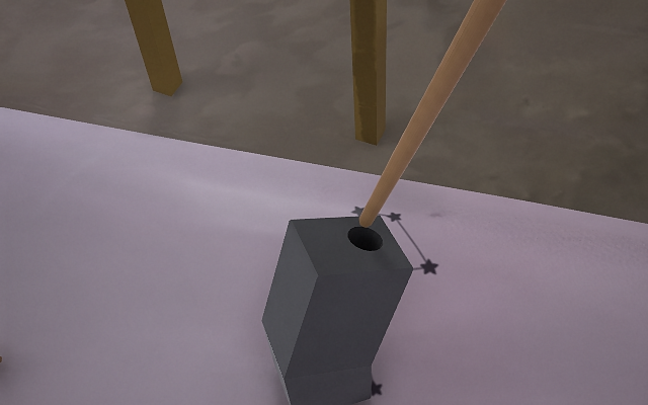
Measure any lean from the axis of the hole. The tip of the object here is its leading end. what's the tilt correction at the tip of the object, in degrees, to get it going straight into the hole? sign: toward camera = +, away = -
+7°
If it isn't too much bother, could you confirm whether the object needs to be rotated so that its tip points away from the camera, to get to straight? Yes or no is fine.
No
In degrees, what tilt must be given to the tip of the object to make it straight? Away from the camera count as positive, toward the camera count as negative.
-7°
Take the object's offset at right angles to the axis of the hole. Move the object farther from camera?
No
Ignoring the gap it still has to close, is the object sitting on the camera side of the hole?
No
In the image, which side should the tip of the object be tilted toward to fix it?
Right
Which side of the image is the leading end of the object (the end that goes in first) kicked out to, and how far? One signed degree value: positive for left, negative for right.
7°
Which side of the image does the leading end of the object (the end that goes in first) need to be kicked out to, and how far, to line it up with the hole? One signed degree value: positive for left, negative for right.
-7°
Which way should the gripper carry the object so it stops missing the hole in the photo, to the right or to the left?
It should carry it to the right.
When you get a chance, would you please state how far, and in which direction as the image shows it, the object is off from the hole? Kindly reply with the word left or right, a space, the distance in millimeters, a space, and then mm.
left 1.8 mm
